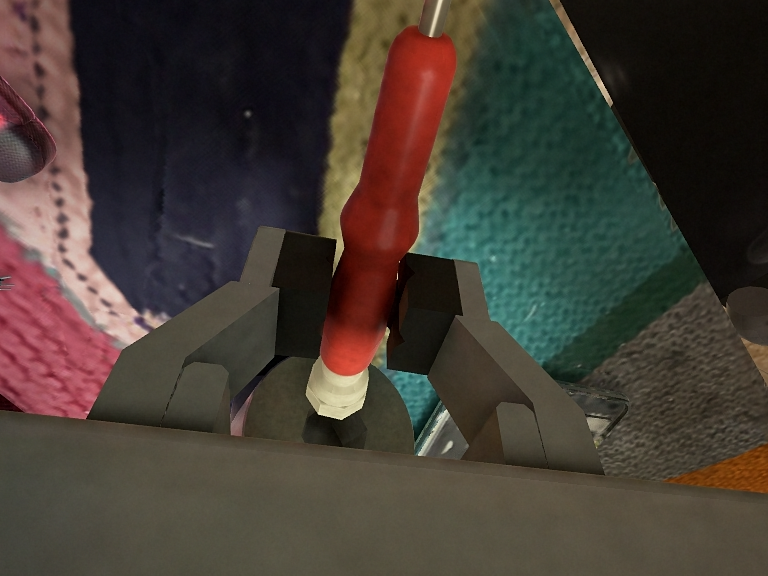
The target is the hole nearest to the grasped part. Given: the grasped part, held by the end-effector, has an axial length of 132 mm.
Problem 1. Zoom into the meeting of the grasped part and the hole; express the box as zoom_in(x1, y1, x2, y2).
zoom_in(200, 250, 470, 520)
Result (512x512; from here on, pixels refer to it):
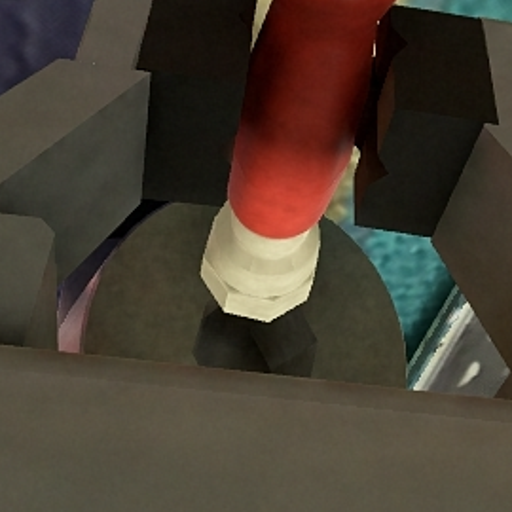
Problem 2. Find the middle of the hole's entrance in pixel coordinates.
[257, 346]
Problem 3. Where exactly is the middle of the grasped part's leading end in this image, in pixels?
[257, 270]
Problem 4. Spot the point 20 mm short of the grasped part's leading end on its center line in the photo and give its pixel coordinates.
[277, 192]
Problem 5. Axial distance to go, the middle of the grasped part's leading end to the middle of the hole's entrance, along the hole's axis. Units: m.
0.008 m
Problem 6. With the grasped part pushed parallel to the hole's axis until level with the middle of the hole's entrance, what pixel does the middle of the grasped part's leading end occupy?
[238, 287]
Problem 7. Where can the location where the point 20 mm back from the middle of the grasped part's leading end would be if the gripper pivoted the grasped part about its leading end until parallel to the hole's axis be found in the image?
[316, 219]
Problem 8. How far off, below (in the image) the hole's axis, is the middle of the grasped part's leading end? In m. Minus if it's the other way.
-0.008
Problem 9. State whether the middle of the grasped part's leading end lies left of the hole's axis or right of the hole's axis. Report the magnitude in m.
0.003 m left
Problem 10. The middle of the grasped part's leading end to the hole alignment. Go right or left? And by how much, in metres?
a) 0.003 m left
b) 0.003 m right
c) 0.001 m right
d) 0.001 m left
b
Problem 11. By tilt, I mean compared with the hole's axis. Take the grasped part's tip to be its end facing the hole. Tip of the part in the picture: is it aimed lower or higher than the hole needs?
lower
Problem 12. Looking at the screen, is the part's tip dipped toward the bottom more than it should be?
Yes
